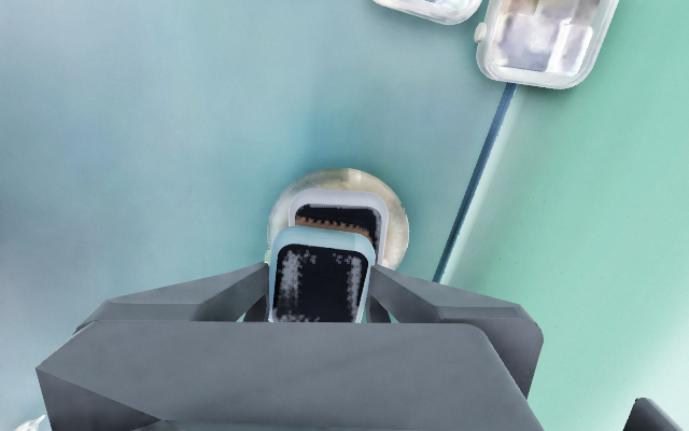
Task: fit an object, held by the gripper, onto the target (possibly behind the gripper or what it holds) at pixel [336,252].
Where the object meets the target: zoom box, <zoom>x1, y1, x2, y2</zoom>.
<zoom>200, 160, 430, 390</zoom>
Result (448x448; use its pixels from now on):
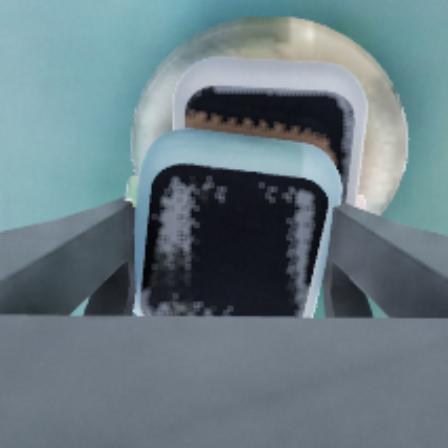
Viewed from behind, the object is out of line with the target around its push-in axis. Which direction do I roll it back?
Counterclockwise
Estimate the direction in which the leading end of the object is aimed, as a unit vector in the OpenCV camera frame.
[-0.02, -0.46, 0.89]
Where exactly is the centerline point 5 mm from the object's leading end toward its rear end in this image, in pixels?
(231, 243)
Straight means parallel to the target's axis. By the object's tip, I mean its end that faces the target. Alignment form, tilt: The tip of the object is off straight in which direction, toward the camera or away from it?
The tip is off straight by 2° toward the camera.
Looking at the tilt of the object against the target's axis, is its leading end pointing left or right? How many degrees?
1° left
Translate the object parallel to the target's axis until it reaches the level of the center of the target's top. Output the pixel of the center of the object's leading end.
(232, 222)
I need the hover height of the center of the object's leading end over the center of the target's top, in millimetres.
2
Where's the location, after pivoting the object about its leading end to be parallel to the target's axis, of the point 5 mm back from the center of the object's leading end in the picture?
(231, 243)
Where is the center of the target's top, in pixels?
(266, 179)
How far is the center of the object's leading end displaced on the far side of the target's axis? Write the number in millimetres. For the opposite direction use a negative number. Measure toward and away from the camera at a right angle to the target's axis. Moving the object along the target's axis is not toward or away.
10
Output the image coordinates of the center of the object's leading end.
(232, 227)
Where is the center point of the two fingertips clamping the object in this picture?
(232, 228)
